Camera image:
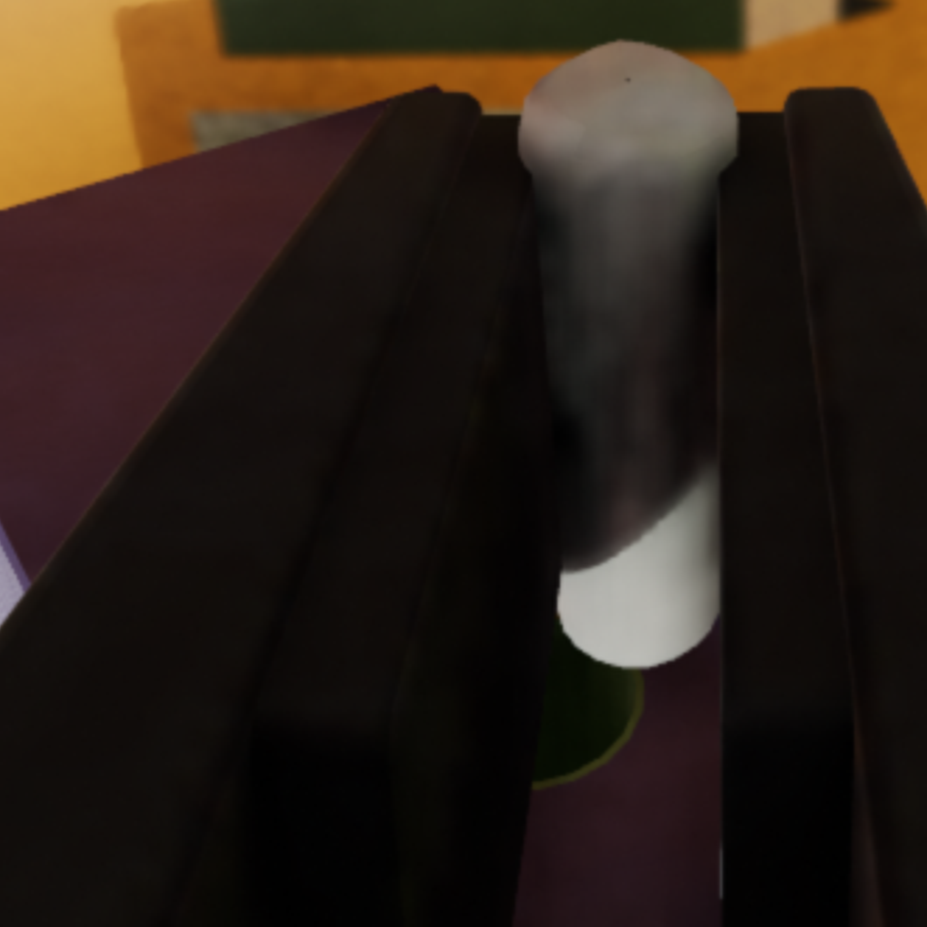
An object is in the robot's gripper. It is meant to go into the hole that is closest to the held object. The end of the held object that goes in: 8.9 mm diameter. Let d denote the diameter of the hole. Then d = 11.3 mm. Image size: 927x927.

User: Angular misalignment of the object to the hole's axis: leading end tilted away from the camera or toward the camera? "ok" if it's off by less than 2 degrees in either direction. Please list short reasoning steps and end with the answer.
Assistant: Leading end at (639, 621)
30 mm back along its center line: (630, 118)
If it were straight, that would be at (635, 109)
The difference has a component of 8.3 px toward the camera
At about 11.73 px/mm, that's 8.3 / 11.73 = 0.7 mm
Its rear end leans asin(0.7 / 30) = 1° that way, so its leading end points away from the camera
Answer: ok
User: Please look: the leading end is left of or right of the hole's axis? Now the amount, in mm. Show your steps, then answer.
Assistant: Leading end at (639, 621), hole at (531, 695)
Gap along the axis ≈ 7.8 mm
Pushed straight in, it lands at (640, 724)
Its miss has a component of 108.3 px right
Scale that way ≈ 18.6 px/mm
Offset = 108.3 / 18.6 = 5.8 mm
Answer: right, 5.8 mm
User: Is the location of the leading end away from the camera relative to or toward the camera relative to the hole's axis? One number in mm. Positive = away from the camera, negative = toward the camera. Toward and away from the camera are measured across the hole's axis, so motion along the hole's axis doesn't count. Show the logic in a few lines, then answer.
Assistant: Leading end at (639, 621), hole at (531, 695)
Gap along the axis ≈ 7.8 mm
Pushed straight in, it lands at (640, 724)
Its miss has a component of 36.8 px toward the camera
Scale that way ≈ 14.67 px/mm
Offset = 36.8 / 14.67 = 2.5 mm
Answer: -2.5
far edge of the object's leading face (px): (635, 561)
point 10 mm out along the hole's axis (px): (523, 560)
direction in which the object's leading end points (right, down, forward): [-0.03, 0.85, 0.53]
